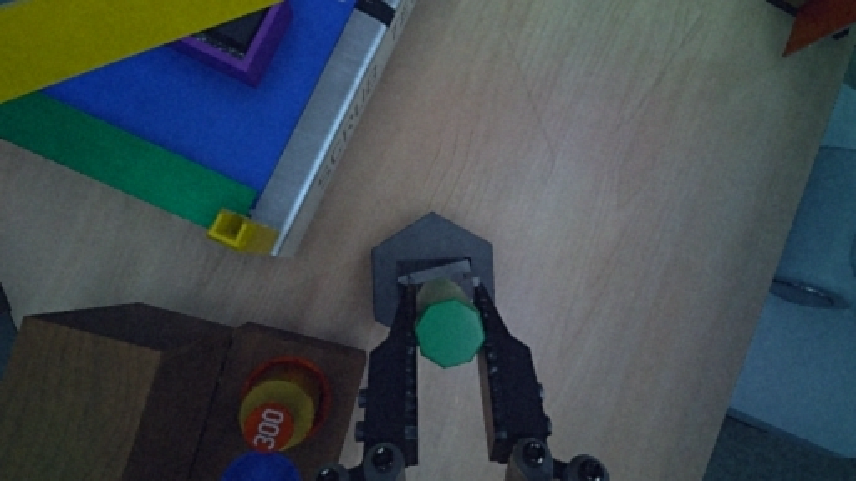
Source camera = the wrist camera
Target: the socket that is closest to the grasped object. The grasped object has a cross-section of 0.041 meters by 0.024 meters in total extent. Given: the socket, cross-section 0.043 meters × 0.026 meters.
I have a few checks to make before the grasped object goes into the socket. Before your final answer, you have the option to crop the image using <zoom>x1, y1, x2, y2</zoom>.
<zoom>380, 180, 600, 400</zoom>
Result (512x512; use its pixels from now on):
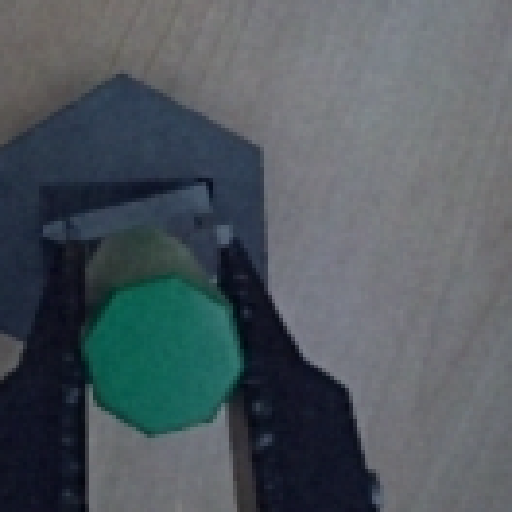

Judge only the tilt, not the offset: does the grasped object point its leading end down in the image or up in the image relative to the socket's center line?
up

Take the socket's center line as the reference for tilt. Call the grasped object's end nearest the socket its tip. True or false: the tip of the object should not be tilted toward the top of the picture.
True

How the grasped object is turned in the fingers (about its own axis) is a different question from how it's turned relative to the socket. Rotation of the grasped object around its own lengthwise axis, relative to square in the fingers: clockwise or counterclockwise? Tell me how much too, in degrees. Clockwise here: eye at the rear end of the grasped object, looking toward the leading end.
counterclockwise, 13 degrees

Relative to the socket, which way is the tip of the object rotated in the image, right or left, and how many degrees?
Right, 7 degrees

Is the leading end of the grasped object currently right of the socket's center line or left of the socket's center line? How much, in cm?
right, 0.05 cm

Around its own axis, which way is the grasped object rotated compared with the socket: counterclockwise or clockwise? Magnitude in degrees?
counterclockwise, 12 degrees

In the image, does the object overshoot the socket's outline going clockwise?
No.

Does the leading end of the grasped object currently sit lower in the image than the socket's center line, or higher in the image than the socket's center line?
lower

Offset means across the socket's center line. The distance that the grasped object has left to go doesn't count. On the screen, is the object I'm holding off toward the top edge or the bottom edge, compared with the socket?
bottom
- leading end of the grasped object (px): (134, 251)
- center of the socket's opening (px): (129, 234)
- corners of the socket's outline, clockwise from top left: (39, 185), (212, 178), (217, 283), (42, 293)
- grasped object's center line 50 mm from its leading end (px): (143, 281)
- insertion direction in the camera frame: [-0.14, 0.05, 0.99]
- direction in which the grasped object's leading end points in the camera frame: [-0.02, -0.01, 1.00]

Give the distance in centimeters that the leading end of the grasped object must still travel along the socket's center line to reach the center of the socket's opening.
Hard to tell from nearly end-on: about 0.00 to 1.40 cm. A side view would settle it.
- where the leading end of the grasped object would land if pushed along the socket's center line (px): (130, 250)
